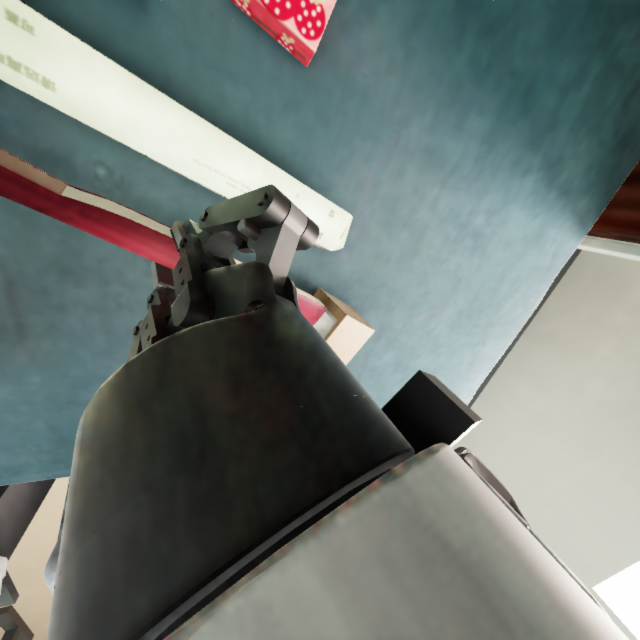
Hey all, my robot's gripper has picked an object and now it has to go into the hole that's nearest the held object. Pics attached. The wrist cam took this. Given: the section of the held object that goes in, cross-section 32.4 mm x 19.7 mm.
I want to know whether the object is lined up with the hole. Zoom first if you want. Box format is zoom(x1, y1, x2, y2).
zoom(270, 270, 370, 370)
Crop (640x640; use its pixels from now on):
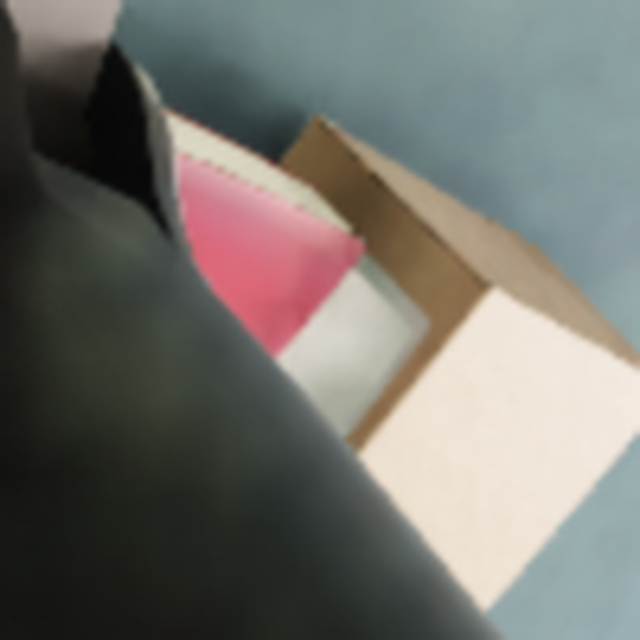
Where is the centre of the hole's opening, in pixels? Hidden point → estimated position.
[322, 375]
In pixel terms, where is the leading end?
[283, 288]
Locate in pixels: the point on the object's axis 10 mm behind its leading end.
[246, 270]
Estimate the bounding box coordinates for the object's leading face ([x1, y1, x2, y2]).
[201, 185, 370, 392]
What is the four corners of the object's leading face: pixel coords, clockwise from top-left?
[313, 185], [370, 247], [252, 392], [201, 325]
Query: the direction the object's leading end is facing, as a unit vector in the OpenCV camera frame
[0.60, 0.27, 0.75]
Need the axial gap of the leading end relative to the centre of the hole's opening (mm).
9.8
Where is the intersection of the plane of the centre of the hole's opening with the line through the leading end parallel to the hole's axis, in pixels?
[320, 305]
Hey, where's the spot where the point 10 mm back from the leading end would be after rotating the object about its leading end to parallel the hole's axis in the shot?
[244, 269]
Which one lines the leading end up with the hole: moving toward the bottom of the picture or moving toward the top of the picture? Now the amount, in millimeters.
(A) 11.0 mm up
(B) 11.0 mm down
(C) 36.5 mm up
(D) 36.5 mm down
B
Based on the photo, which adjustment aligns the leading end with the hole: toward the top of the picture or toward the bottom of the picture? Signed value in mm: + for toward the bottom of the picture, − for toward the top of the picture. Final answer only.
11.0
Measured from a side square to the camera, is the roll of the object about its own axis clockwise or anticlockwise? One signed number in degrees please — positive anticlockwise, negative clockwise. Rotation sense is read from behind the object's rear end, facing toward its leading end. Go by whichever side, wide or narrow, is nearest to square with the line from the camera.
-19
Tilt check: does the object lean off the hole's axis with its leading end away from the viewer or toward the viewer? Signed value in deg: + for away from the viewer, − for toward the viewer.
4
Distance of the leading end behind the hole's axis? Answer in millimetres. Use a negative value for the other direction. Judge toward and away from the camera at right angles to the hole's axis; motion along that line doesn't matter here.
7.6
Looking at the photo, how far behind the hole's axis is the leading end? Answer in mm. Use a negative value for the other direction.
7.6
